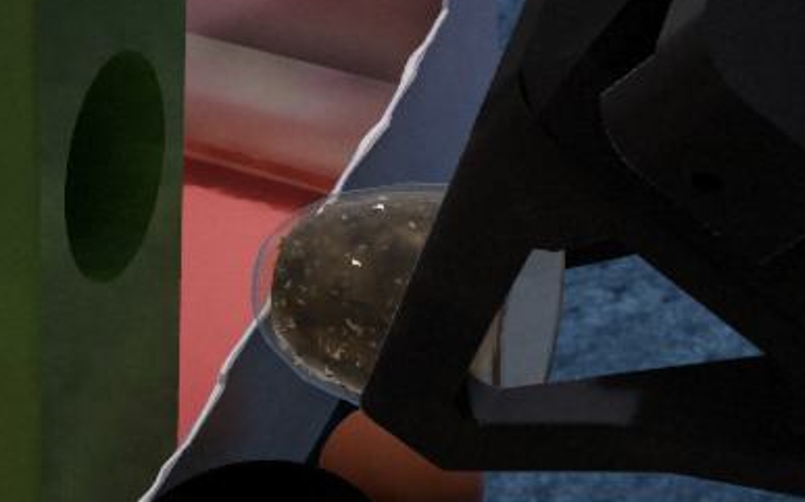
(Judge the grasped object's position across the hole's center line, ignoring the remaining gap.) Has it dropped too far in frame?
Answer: Yes
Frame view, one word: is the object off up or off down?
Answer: down
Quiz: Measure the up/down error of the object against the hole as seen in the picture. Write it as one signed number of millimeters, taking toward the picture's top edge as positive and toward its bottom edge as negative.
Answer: -11.2 mm
